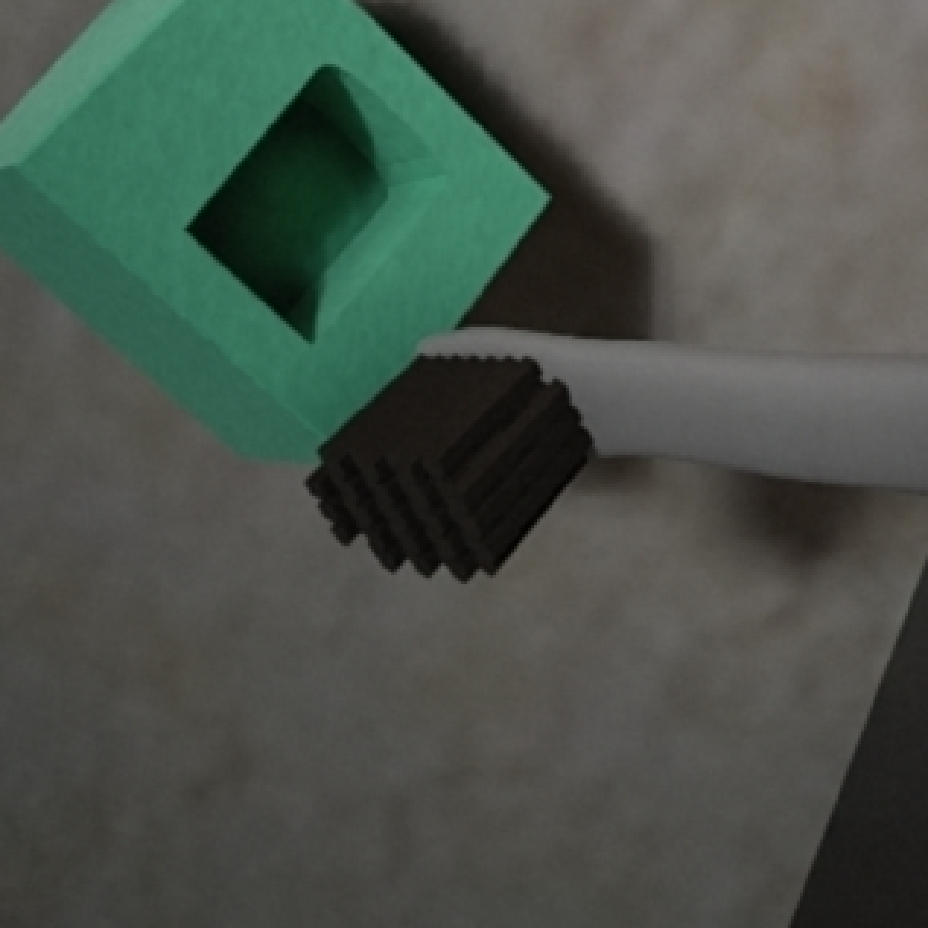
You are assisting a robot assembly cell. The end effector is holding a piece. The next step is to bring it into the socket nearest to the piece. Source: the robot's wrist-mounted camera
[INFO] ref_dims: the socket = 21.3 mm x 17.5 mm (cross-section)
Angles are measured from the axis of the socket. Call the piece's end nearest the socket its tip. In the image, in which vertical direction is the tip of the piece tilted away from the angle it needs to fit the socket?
Up
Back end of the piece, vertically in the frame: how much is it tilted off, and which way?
3°, down
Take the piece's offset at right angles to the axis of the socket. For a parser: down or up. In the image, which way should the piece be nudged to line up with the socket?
up
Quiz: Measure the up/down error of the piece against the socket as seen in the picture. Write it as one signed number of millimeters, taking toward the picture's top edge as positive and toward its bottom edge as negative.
-22 mm
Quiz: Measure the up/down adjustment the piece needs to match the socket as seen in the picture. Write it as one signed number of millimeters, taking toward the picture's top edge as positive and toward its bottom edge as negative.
+22 mm
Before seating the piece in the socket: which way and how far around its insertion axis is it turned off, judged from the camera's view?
clockwise 14°
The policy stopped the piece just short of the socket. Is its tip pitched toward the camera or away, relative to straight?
Its tip is pitched toward the camera.
